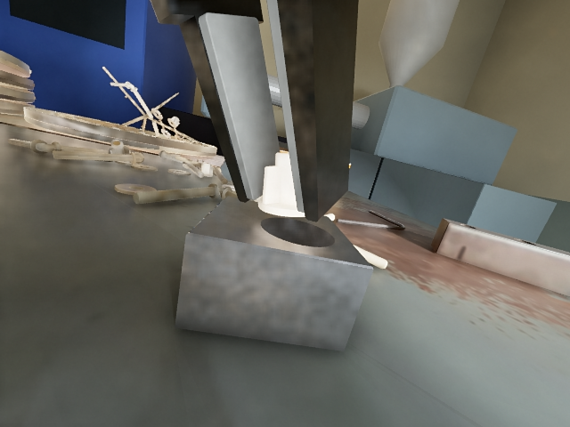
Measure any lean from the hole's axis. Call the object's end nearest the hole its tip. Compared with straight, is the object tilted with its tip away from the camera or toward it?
It's tilted with its tip away from the camera.
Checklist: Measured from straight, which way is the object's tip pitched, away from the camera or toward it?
The tip is pitched 3° away from the camera.
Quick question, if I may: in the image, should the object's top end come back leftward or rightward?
It should come back 10° rightward.
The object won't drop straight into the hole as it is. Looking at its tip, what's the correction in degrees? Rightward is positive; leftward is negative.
-10°
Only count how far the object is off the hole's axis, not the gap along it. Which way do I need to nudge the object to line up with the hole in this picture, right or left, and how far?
Right, 4.1 mm
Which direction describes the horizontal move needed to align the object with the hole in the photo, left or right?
Right
